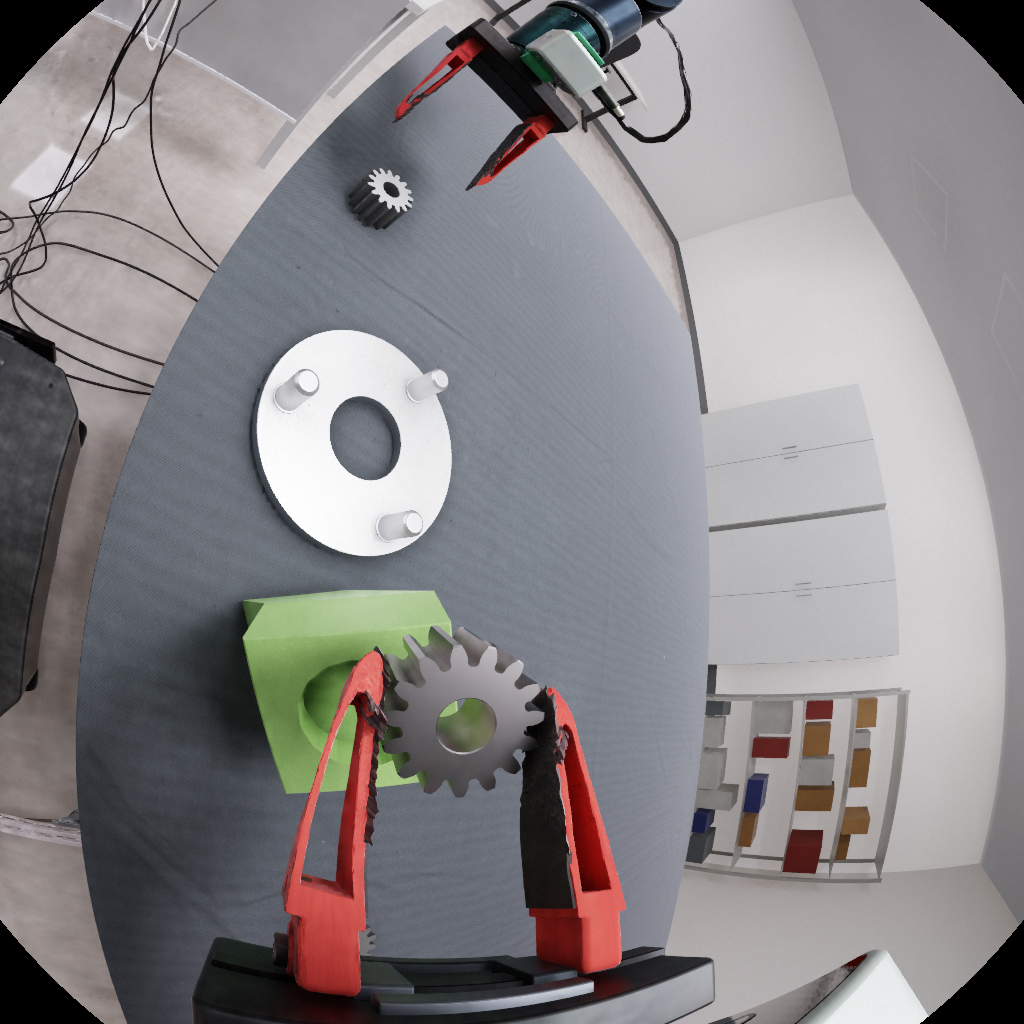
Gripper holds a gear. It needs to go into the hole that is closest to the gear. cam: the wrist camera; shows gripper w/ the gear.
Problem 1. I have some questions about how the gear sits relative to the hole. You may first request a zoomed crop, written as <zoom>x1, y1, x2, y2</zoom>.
<zoom>220, 460, 700, 940</zoom>
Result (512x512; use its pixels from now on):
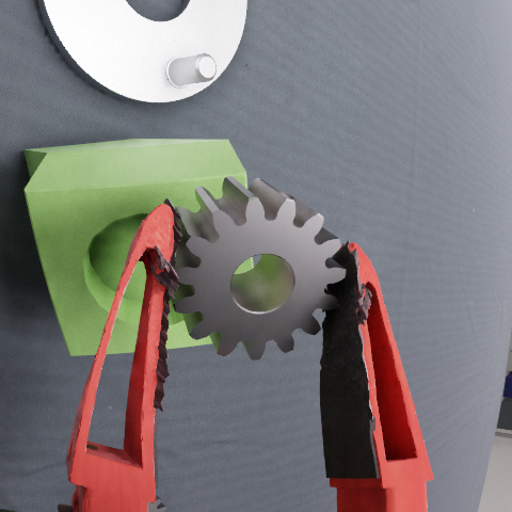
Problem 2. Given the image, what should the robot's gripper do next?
Tilt the gear's rear end 5 degrees to the left and 9 degrees further from the camera, pivoting on its leading end. Move the gear 27.5 mm to the left and 22.0 mm further from the camera. Then slide it straight in.
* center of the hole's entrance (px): (151, 274)
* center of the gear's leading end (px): (236, 249)
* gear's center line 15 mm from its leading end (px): (251, 268)
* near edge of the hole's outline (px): (138, 213)
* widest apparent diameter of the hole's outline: 135 px
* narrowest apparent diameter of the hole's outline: 112 px
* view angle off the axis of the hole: 32 degrees
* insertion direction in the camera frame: [-0.31, -0.11, 0.94]
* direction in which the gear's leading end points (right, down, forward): [-0.38, 0.05, 0.92]
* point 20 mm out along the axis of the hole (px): (152, 307)
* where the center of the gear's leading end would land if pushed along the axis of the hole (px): (221, 208)
